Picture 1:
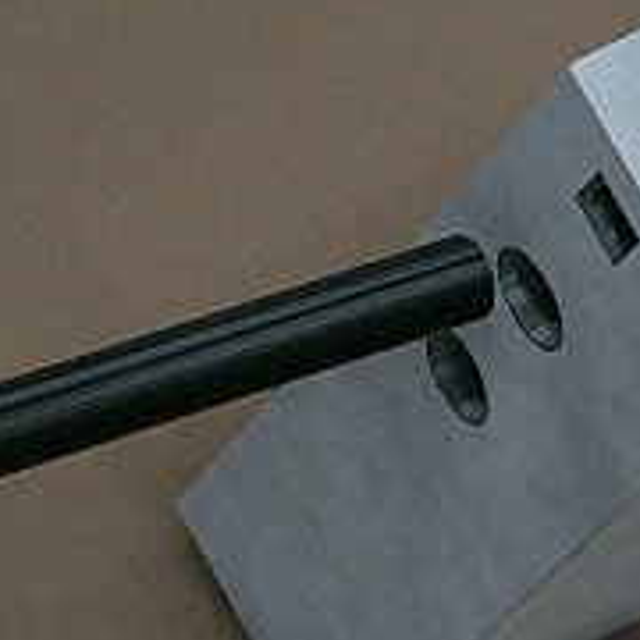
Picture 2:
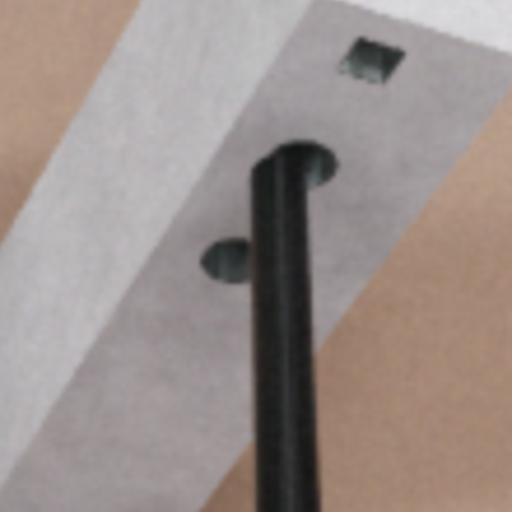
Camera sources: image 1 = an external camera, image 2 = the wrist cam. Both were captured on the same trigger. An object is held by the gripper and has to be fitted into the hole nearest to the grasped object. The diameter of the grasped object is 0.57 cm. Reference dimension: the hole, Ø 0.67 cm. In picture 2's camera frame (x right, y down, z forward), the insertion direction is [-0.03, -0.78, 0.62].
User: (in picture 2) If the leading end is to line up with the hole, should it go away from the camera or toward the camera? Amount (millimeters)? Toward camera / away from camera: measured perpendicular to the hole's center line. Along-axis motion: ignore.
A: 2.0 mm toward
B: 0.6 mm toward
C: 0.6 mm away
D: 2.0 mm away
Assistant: D
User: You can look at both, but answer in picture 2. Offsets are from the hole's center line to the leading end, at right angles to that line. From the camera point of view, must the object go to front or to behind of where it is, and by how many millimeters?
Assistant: To behind, 2.0 mm
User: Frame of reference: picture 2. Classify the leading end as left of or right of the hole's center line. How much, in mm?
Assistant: left, 2.4 mm
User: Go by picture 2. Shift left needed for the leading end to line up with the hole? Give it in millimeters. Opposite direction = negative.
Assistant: -2.4
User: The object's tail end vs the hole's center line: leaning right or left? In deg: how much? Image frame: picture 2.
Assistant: right, 1°
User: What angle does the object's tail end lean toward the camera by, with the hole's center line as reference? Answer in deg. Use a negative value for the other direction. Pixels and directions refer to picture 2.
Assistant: 13
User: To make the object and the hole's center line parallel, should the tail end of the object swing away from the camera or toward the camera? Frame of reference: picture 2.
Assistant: away
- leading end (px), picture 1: (467, 277)
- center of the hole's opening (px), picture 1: (530, 299)
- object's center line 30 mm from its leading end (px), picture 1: (95, 398)
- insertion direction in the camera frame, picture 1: [0.83, -0.40, 0.39]
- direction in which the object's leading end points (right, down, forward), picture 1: [0.80, -0.24, 0.55]
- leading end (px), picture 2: (277, 178)
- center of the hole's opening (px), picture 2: (301, 165)
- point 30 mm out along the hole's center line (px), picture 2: (306, 402)
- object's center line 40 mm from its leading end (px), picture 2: (285, 438)
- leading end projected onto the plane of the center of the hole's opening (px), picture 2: (277, 152)
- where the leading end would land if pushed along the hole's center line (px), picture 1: (511, 255)
